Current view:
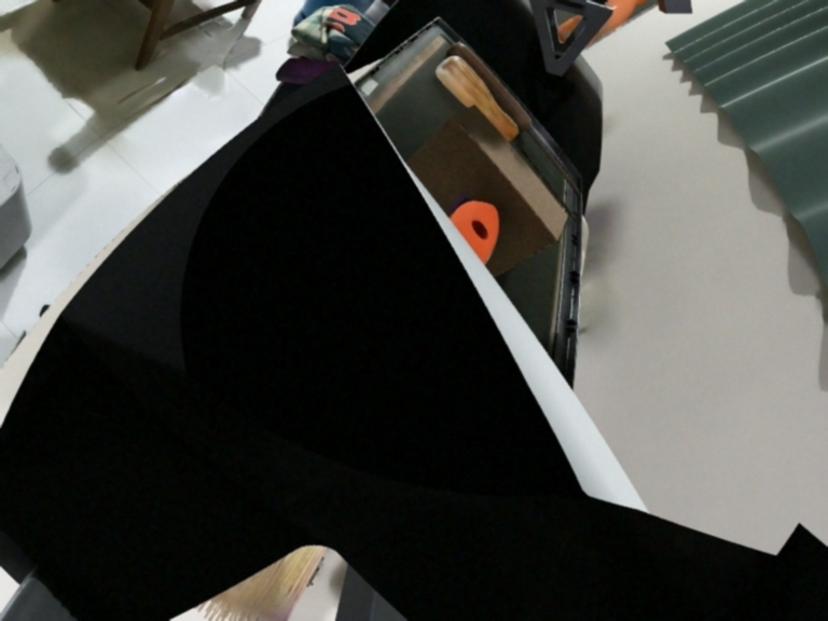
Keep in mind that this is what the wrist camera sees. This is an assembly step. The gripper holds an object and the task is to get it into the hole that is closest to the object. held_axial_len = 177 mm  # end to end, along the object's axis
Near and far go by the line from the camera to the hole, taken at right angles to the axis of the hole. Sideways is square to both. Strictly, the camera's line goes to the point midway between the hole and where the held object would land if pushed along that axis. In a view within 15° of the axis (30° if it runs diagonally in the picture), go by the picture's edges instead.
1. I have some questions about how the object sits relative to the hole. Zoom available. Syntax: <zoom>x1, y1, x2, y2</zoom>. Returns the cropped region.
<zoom>430, 130, 600, 300</zoom>
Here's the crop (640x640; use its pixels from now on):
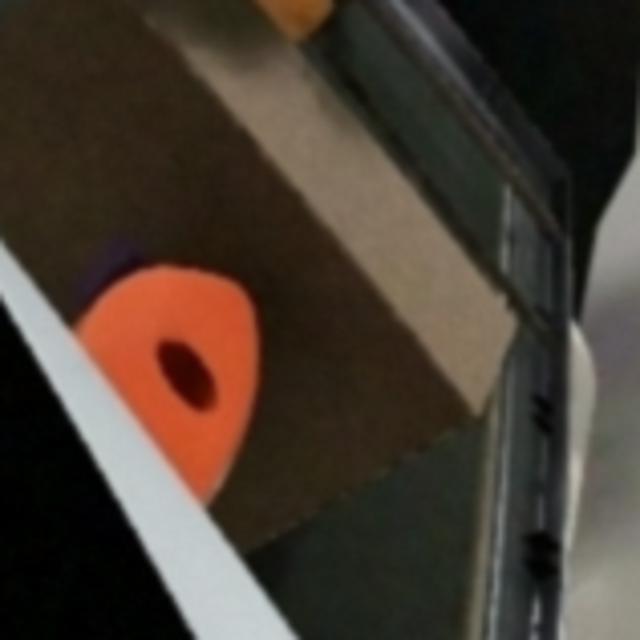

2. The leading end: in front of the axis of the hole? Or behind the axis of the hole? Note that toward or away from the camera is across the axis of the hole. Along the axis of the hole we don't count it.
in front

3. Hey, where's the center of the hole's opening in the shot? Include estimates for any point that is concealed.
(162, 346)

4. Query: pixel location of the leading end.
(226, 308)

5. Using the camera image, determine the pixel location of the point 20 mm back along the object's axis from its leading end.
(162, 382)

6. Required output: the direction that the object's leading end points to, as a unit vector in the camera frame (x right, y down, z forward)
[0.49, -0.58, 0.65]

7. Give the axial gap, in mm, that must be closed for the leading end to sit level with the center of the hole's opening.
7.7 mm

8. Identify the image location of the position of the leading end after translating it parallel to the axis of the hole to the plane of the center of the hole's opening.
(247, 283)

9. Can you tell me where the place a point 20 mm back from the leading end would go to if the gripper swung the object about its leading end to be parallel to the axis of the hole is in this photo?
(167, 382)
